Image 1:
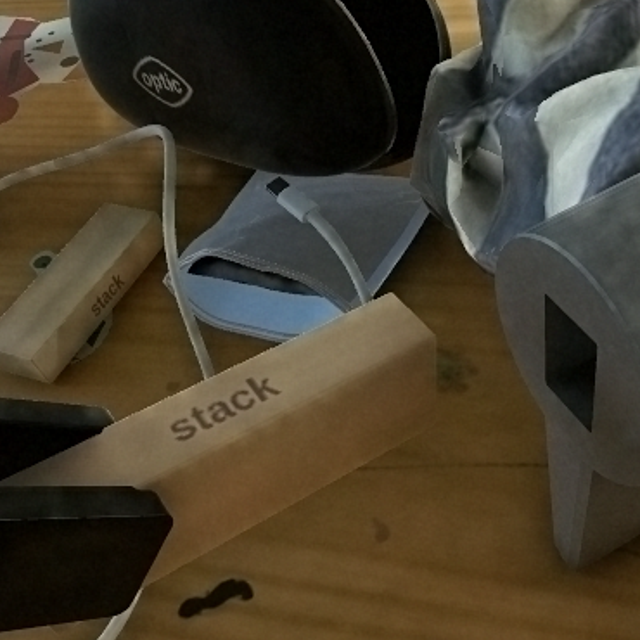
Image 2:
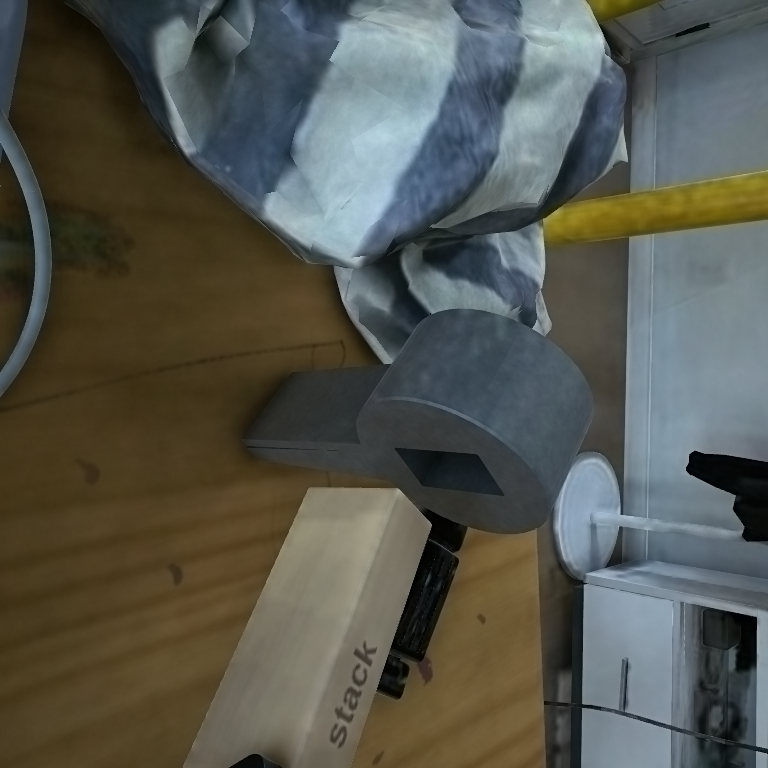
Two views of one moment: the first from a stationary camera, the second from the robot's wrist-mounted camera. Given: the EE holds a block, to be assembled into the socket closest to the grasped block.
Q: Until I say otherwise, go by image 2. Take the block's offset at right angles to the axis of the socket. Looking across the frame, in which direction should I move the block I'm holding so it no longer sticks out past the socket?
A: To the right.
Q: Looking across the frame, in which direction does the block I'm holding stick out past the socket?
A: To the left.
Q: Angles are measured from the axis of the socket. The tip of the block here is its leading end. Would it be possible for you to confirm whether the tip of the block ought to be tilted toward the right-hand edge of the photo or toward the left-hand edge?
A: It ought to be tilted toward the right-hand edge.
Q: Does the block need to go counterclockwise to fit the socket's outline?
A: Yes
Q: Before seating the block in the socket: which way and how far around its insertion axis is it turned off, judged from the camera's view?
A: clockwise 2°
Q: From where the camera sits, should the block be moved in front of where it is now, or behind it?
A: behind
